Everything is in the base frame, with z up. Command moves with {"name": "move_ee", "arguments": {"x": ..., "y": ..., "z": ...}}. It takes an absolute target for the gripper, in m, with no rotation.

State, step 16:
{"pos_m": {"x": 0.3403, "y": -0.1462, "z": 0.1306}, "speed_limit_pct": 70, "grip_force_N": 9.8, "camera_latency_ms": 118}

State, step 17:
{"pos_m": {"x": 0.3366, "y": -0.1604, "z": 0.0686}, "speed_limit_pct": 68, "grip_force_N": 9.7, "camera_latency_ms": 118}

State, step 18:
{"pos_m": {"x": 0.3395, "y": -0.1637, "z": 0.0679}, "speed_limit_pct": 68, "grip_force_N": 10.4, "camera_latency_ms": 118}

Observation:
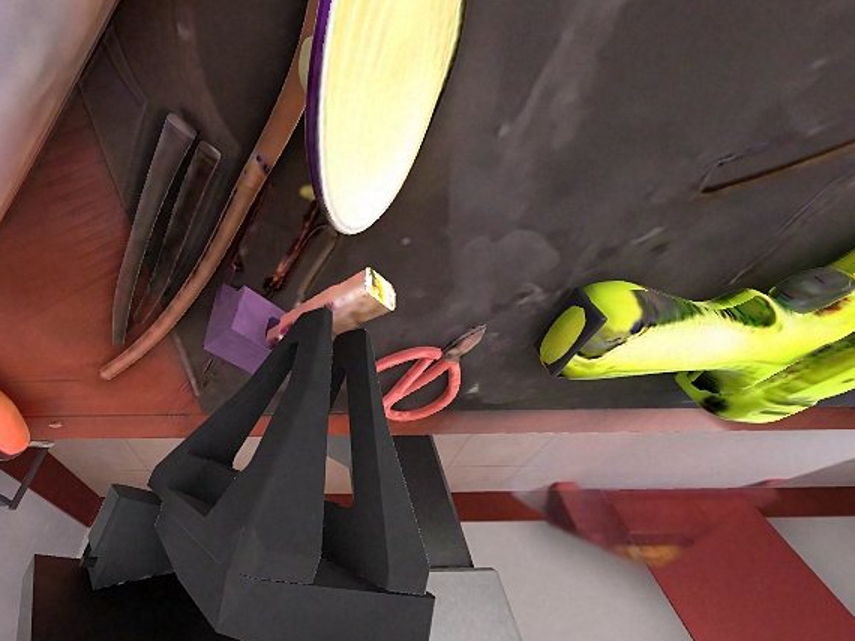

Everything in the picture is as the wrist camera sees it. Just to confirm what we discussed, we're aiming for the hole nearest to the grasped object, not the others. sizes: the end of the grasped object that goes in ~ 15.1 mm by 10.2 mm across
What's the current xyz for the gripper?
{"x": 0.3395, "y": -0.1637, "z": 0.0679}
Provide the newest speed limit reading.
68%
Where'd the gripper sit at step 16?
{"x": 0.3403, "y": -0.1462, "z": 0.1306}
